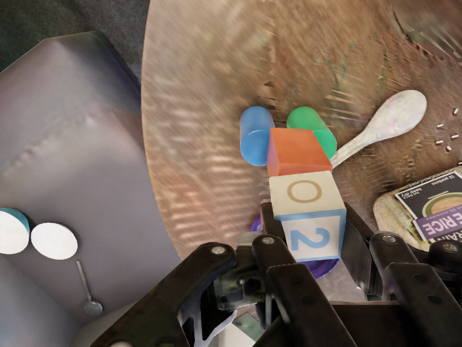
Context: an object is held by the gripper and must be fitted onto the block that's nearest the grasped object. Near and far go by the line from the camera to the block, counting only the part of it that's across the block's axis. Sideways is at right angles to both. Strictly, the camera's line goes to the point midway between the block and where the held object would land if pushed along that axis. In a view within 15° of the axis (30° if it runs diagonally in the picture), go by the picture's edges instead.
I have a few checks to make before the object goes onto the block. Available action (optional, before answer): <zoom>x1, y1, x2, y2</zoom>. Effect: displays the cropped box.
<zoom>240, 120, 380, 260</zoom>
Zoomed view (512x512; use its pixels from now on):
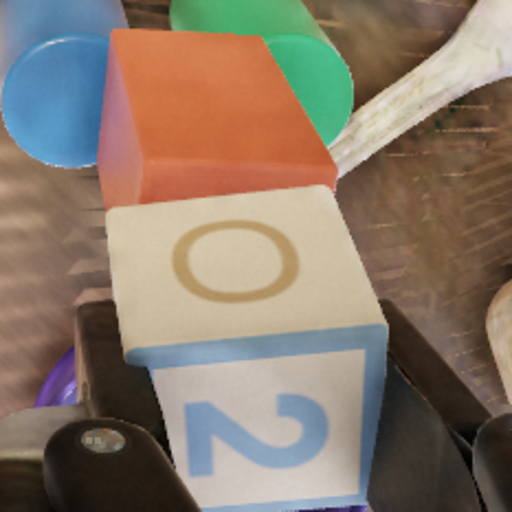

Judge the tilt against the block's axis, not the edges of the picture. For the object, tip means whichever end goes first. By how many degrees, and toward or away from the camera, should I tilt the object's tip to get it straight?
6.3 degrees, away from the camera.

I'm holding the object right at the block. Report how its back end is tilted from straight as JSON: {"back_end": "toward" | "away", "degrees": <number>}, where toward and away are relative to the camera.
{"back_end": "away", "degrees": 6.3}

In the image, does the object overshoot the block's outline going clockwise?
No.

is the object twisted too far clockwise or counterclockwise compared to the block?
counterclockwise

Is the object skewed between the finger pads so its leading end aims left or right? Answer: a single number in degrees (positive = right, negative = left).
0.5

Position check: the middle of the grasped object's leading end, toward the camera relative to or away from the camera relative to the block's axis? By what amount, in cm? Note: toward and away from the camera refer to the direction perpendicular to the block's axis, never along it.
Toward, 0.46 cm

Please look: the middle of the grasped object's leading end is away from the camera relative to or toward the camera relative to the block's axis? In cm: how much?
Toward, 0.46 cm
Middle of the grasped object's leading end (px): x=219, y=280
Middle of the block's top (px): x=229, y=248
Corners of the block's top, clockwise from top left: x=145, y=157, x=343, y=167, x=308, y=333, x=123, y=324
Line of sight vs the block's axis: 31.5 degrees
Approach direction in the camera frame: [0.02, -0.46, 0.89]
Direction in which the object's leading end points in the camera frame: [0.02, -0.56, 0.83]
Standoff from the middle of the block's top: 1.49 cm
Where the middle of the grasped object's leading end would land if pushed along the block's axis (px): x=203, y=229
